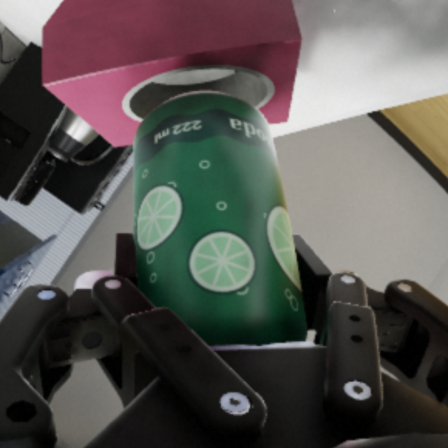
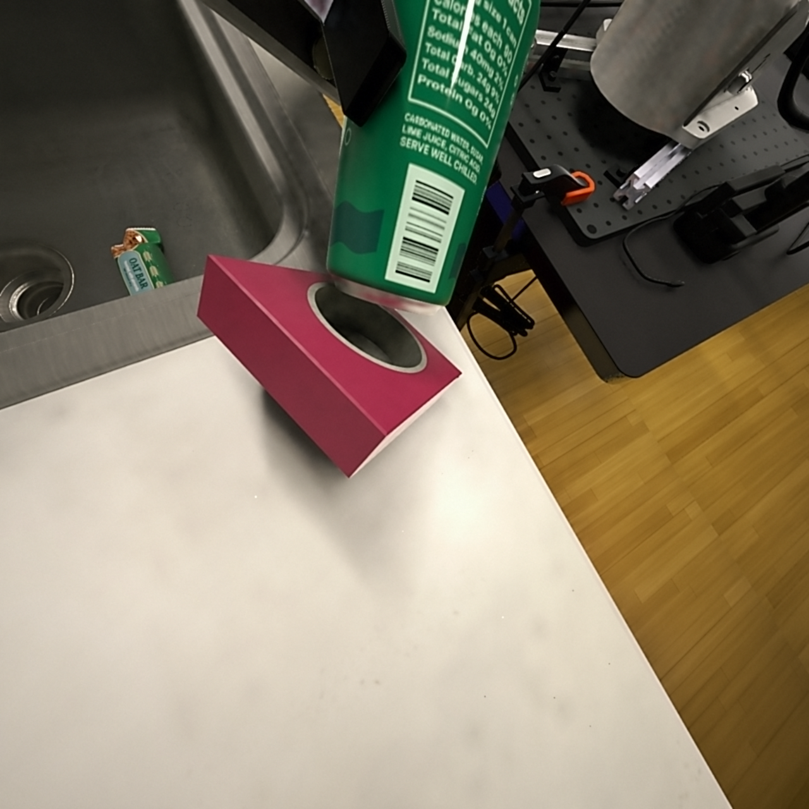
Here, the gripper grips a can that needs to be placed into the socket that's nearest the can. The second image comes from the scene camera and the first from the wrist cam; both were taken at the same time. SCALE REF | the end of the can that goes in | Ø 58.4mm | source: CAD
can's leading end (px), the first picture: (201, 129)
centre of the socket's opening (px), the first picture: (198, 100)
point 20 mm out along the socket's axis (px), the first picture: (204, 142)
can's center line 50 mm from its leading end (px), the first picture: (211, 231)
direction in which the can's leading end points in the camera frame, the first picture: [-0.01, -0.88, 0.48]
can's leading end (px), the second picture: (386, 301)
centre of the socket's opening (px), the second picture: (373, 325)
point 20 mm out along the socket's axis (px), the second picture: (394, 291)
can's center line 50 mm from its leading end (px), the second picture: (414, 172)
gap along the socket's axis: 14.1 mm
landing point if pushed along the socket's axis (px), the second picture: (372, 324)
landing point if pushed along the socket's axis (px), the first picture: (197, 100)

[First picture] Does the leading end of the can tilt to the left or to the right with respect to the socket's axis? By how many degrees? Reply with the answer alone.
0°

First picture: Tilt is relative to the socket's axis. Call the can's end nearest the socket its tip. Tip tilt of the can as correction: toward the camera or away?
As correction, the tip should be tilted 22° toward the camera.

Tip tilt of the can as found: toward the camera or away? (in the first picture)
As found, the tip is tilted 22° away from the camera.

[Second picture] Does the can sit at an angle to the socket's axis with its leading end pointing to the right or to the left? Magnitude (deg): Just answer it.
right, 20°

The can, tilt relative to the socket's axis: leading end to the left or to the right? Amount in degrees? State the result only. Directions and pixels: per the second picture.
right, 20°
